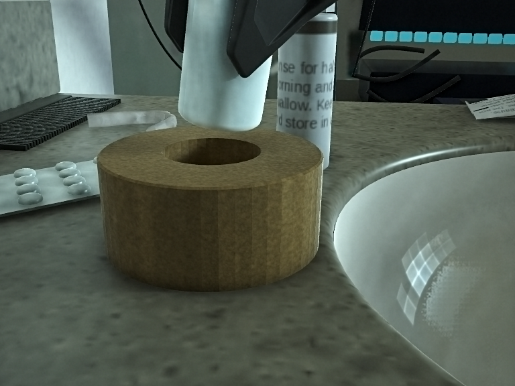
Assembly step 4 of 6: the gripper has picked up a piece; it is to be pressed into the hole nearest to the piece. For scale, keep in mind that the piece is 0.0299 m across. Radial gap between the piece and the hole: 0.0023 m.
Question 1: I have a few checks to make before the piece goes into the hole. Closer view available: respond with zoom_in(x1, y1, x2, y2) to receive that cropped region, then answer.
zoom_in(140, 20, 360, 240)
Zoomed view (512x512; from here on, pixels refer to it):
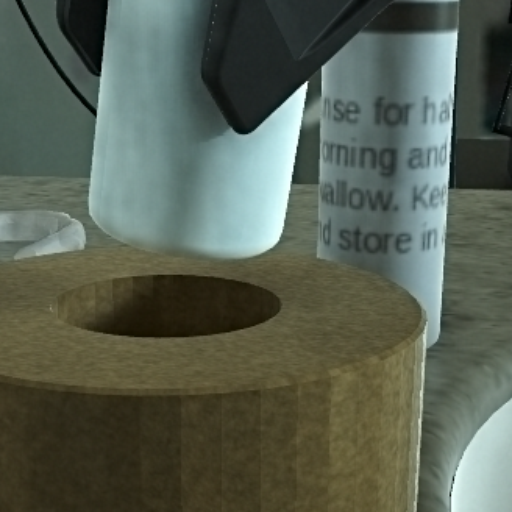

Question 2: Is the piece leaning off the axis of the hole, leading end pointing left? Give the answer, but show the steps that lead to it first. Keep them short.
Leading end at (184, 230)
20 mm back along its center line: (201, 101)
If it were straight, that would be at (182, 97)
The difference has a component of 18.9 px right
At about 6.77 px/mm, that's 18.9 / 6.77 = 2.8 mm
Its rear end leans asin(2.8 / 20) = 8° that way, so its leading end points left
Answer: yes

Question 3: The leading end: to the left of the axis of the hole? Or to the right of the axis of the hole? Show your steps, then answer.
Leading end at (184, 230), hole at (167, 303)
Gap along the axis ≈ 9.3 mm
Pushed straight in, it lands at (184, 288)
Its miss has a component of 18.0 px right
Scale that way ≈ 6.54 px/mm
Offset = 18.0 / 6.54 = 2.8 mm
Answer: right

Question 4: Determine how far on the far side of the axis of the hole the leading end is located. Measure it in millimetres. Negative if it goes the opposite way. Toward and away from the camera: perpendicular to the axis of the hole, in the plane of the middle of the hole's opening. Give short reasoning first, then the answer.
Leading end at (184, 230), hole at (167, 303)
Gap along the axis ≈ 9.3 mm
Pushed straight in, it lands at (184, 288)
Its miss has a component of 14.8 px to the far side
Scale that way ≈ 1.74 px/mm
Offset = 14.8 / 1.74 = 8.5 mm
Answer: 8.5

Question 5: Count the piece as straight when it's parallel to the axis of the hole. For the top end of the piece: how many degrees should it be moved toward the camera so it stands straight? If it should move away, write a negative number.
-6°

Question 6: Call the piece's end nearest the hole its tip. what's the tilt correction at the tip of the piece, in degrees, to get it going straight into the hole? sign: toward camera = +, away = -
+6°
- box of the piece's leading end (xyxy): [88, 199, 277, 264]
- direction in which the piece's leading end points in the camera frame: [-0.16, 0.89, 0.42]
